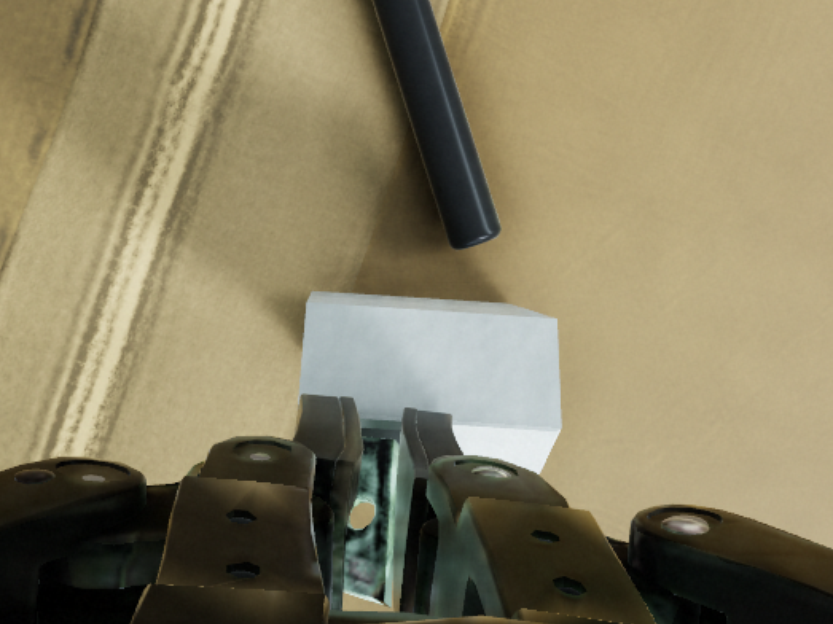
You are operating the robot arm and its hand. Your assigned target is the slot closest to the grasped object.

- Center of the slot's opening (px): (365, 435)
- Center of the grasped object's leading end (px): (366, 435)
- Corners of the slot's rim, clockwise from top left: (323, 425), (408, 430), (405, 445), (323, 439)
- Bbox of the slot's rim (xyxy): [323, 425, 408, 445]
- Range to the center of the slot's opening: 18.8 cm
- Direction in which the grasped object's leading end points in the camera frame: [0.07, -0.86, 0.50]
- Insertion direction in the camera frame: [0.07, -0.85, 0.52]
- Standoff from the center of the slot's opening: 1.0 mm

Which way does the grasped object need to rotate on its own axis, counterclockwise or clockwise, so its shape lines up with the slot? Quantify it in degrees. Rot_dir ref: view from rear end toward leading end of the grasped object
20 degrees clockwise

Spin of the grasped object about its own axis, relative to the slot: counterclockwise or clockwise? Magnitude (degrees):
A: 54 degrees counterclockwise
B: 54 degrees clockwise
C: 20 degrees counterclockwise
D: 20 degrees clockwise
C

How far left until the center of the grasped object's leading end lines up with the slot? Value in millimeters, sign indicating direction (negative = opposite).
0.2

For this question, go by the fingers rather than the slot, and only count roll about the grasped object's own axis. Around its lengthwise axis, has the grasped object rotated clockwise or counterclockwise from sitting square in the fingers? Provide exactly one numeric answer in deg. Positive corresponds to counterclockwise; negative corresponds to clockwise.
21

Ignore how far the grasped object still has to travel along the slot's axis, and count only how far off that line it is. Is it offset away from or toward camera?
Toward

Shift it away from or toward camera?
Away
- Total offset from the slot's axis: 2.7 mm
